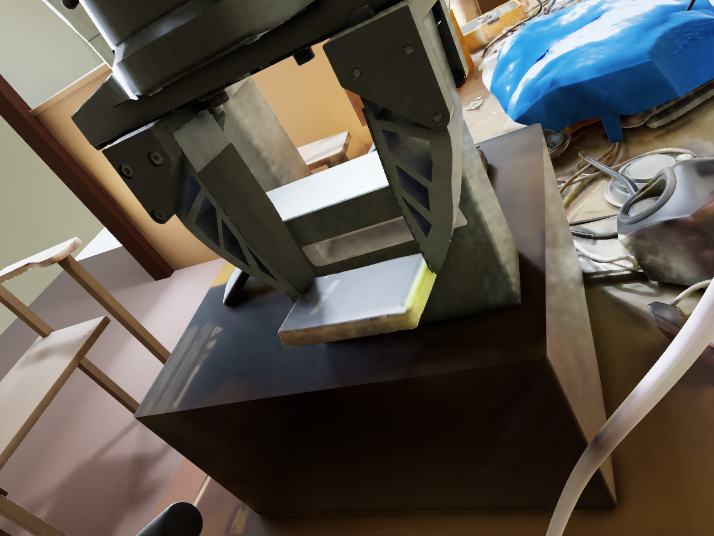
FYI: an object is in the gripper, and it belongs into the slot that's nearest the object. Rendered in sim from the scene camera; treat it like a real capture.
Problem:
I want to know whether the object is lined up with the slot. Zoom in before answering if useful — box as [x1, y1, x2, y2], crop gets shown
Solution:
[280, 140, 500, 360]
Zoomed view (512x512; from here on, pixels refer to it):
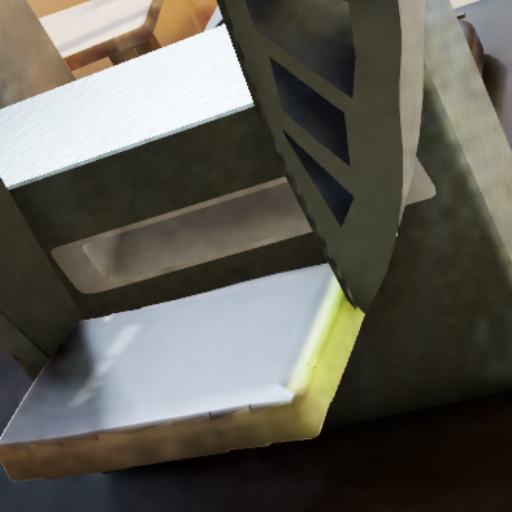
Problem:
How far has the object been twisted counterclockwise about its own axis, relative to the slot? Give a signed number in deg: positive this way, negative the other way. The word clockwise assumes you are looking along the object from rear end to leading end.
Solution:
-1
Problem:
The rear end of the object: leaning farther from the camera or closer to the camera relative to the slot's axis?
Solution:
closer
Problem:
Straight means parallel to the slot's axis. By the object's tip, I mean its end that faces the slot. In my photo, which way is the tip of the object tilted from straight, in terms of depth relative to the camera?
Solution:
Away from the camera
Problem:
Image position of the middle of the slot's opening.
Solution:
(231, 224)
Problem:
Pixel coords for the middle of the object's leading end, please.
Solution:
(212, 302)
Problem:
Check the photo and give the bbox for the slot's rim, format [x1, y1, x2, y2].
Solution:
[80, 154, 398, 285]
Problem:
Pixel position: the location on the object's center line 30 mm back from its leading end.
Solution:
(166, 412)
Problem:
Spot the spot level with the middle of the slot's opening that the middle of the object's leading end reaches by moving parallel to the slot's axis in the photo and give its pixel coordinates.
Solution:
(232, 225)
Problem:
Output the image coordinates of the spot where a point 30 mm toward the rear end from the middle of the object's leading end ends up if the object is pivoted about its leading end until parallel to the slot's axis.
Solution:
(178, 428)
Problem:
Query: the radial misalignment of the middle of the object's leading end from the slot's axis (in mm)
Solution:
0.2 mm
